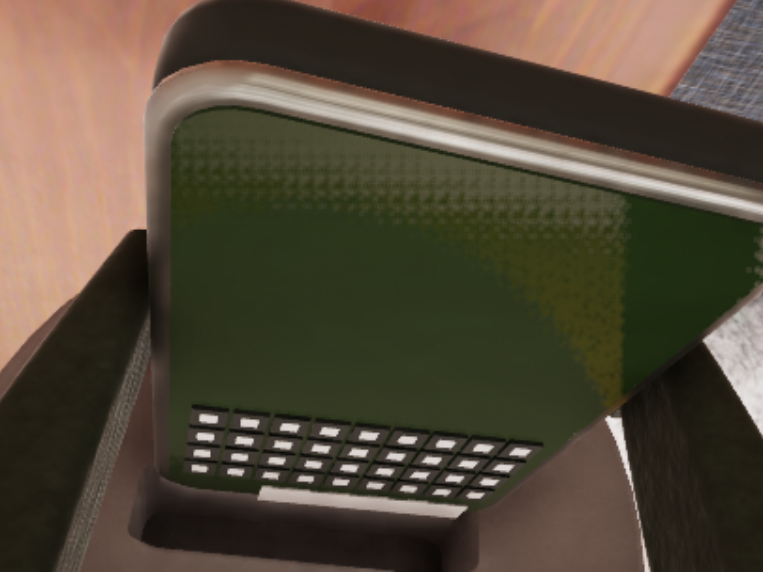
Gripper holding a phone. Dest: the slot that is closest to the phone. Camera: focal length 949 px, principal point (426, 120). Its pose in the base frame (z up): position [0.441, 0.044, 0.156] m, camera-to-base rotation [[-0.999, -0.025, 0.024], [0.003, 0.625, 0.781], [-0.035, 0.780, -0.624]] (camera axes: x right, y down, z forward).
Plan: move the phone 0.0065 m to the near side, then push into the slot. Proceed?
Yes. It's already straight, so go ahead.
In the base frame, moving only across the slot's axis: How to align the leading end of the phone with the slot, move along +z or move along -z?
+z
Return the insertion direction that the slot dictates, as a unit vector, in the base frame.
[0.21, 0.98, 0.00]
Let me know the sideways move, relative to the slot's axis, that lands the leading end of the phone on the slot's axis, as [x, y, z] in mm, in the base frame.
[2.2, -0.5, 6.2]
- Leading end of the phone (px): (331, 472)
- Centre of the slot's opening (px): (310, 518)
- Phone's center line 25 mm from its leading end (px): (355, 421)
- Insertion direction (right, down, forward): [-0.20, 0.61, 0.77]
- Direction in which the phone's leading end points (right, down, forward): [-0.22, 0.59, 0.78]
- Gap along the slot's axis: 0.0052 m
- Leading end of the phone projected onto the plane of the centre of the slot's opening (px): (327, 482)
